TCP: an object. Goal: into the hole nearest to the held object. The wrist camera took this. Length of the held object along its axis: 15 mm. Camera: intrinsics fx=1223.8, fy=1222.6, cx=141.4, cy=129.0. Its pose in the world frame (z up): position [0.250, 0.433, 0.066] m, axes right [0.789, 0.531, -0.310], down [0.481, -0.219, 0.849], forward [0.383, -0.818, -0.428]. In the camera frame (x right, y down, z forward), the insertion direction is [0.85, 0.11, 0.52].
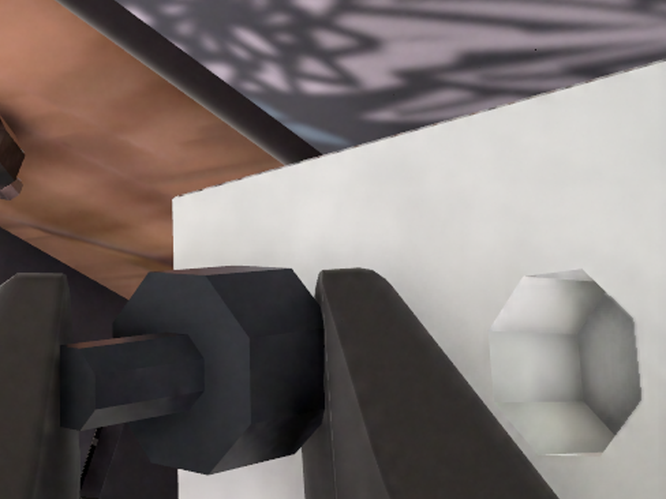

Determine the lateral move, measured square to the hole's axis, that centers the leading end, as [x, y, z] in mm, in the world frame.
[0.1, 2.3, 0.3]

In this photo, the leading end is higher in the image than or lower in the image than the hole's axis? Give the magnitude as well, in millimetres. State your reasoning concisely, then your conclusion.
Leading end at (276, 355), hole at (559, 362)
Gap along the axis ≈ 19.9 mm
Pushed straight in, it lands at (529, 359)
Its miss has a component of 2.6 px up in the image
Scale that way ≈ 16.57 px/mm
Offset = 2.6 / 16.57 = 0.2 mm
=> higher, 0.2 mm

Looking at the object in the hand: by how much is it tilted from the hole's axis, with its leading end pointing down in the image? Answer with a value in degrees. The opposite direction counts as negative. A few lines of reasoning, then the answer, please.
Leading end at (276, 355)
10 mm back along its center line: (140, 376)
If it were straight, that would be at (116, 352)
The difference has a component of 23.2 px down in the image
At about 20.84 px/mm, that's 23.2 / 20.84 = 1.1 mm
Its rear end leans asin(1.1 / 10) = 6° that way, so its leading end points up in the image
=> -6

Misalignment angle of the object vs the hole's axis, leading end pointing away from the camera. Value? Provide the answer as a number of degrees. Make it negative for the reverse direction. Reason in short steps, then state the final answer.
If it were straight, the object would be seen about 52° from end-on
It's seen about 41° from end-on
Its rear end leans 52 - 41 = 11° toward the camera, so its leading end points away from the camera
=> 11

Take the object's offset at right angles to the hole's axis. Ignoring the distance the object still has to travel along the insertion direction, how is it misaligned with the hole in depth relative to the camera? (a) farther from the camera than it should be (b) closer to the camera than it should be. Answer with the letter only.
a

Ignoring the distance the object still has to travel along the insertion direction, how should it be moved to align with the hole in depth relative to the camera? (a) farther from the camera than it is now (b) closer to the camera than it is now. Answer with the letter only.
b

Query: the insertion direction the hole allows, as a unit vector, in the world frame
[0.92, 0.00, -0.39]

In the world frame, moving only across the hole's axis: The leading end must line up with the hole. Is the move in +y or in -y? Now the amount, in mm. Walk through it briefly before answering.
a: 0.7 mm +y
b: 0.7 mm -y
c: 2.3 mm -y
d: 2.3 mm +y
Move down in the image ≈ 0.2 mm, along [0.39, -0.08, 0.92]
Move away from the camera ≈ -2.3 mm, along [-0.03, -1.00, -0.07]
y: 0.2 × -0.08 + -2.3 × -1.0 = 2.3 mm
=> d

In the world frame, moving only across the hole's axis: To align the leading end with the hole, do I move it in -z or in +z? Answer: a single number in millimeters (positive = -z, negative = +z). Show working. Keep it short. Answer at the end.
Move down in the image ≈ 0.2 mm, along [0.39, -0.08, 0.92]
Move away from the camera ≈ -2.3 mm, along [-0.03, -1.00, -0.07]
z: 0.2 × 0.92 + -2.3 × -0.07 = 0.3 mm
=> -0.3

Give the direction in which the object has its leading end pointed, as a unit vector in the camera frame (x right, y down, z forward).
[0.73, 0.02, 0.68]

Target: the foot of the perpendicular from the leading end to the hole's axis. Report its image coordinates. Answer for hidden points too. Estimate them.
(304, 358)
